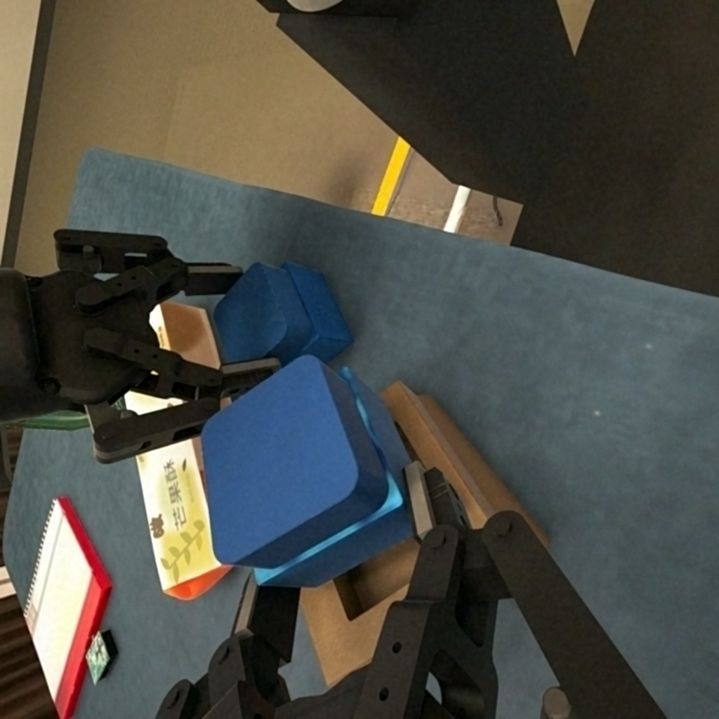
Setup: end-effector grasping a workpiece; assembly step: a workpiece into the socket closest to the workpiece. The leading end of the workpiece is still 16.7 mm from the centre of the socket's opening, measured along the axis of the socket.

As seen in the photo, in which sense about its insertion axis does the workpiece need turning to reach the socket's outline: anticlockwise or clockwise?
anticlockwise
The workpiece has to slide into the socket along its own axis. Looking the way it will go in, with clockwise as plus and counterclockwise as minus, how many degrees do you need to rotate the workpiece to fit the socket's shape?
-5°
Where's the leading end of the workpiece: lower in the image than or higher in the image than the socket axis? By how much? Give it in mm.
higher, 9.0 mm
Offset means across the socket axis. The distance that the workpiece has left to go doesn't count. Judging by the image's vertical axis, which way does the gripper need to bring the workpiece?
Down
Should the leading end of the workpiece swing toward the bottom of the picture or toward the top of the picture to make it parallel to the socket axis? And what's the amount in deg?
up, 3°
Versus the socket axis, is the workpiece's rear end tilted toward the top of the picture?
yes
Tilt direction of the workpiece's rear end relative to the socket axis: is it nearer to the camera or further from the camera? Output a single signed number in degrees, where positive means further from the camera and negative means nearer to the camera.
0
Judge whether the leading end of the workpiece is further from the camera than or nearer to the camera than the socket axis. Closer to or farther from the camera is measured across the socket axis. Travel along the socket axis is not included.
further
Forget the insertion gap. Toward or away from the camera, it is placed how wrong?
Too far away from the camera
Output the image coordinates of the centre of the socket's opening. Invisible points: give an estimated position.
(374, 514)
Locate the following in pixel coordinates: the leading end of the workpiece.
(350, 486)
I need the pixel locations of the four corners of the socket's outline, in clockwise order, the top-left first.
(299, 492), (396, 419), (470, 542), (349, 622)
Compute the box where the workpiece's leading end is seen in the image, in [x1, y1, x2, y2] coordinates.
[281, 397, 440, 589]
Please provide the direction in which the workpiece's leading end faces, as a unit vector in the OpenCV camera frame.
[0.47, 0.45, 0.76]
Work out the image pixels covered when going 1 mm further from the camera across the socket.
1.9
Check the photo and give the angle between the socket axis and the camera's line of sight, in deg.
27°
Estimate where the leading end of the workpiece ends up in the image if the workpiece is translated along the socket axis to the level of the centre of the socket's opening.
(367, 491)
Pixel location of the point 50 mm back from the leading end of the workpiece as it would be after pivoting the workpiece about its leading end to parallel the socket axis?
(282, 465)
